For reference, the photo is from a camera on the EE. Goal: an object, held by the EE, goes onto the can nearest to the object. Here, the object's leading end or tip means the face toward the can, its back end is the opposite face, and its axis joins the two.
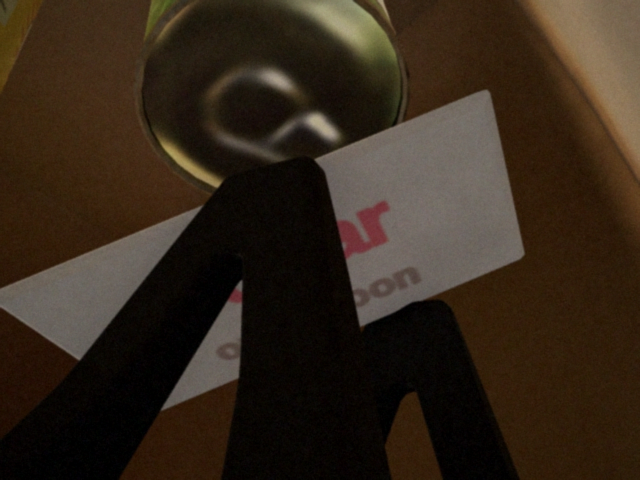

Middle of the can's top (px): (275, 107)
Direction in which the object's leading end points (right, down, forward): [-0.25, -0.70, 0.67]
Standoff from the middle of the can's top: 43.8 mm
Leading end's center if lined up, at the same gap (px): (288, 263)
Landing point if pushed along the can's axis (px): (274, 109)
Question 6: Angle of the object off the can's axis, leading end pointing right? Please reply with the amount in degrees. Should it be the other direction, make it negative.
-8.7
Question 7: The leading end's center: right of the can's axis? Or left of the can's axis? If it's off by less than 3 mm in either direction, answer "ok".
ok
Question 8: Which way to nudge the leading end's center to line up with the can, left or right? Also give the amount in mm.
Right, 0.3 mm
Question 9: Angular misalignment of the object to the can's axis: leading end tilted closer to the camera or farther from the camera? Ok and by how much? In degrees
Closer, 0.2°
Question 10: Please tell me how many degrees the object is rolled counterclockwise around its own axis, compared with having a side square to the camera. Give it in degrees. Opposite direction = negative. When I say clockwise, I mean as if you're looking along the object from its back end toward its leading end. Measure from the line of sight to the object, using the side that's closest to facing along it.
10.8
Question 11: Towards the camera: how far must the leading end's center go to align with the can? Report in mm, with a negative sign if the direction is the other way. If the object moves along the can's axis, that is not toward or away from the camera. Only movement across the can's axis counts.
0.4
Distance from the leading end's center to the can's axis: 0.5 mm
